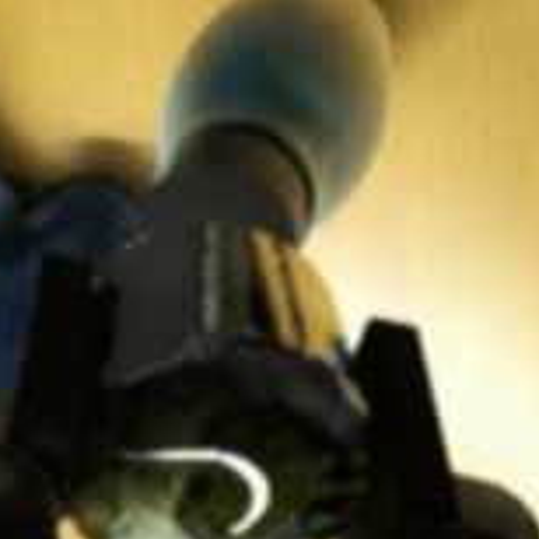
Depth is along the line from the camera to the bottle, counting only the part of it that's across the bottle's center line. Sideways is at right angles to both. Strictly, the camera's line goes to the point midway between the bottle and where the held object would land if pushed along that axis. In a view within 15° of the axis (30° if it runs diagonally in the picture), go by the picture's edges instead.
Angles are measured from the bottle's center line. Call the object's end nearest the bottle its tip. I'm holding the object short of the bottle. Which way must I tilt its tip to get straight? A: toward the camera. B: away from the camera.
B
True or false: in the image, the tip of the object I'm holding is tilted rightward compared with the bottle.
False
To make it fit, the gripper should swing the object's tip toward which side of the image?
Right
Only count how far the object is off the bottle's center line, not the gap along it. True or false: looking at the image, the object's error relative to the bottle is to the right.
True
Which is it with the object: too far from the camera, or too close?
Too close to the camera, 13.5 mm.
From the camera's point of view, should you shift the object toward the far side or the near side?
The far side
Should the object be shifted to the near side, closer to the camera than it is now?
No
